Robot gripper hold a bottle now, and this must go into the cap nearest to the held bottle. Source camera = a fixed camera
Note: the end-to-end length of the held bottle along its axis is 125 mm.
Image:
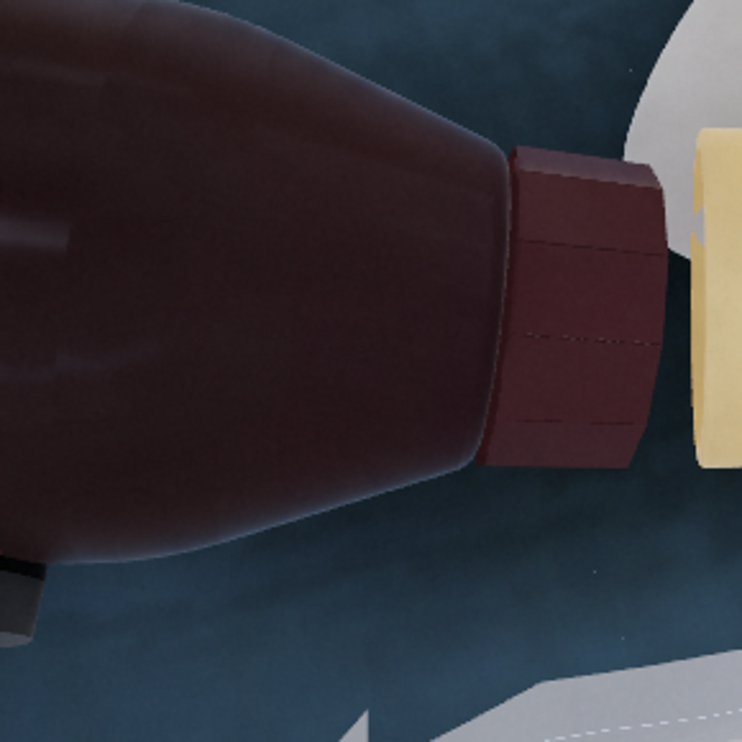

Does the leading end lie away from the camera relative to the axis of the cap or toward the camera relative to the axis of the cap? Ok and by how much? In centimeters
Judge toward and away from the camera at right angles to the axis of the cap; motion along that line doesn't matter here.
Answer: Unclear from this view: somewhere between 1.10 cm toward and 1.80 cm away. A closer look or another angle would help.
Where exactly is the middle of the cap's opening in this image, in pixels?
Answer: (697, 297)
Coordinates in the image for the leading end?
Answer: (630, 317)
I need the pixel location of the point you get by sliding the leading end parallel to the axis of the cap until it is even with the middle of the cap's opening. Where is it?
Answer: (699, 316)
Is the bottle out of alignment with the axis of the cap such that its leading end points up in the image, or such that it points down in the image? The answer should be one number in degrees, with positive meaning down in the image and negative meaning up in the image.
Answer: 5.3
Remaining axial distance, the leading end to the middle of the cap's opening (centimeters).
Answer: 0.81 cm
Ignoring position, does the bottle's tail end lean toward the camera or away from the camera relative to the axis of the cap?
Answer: Toward
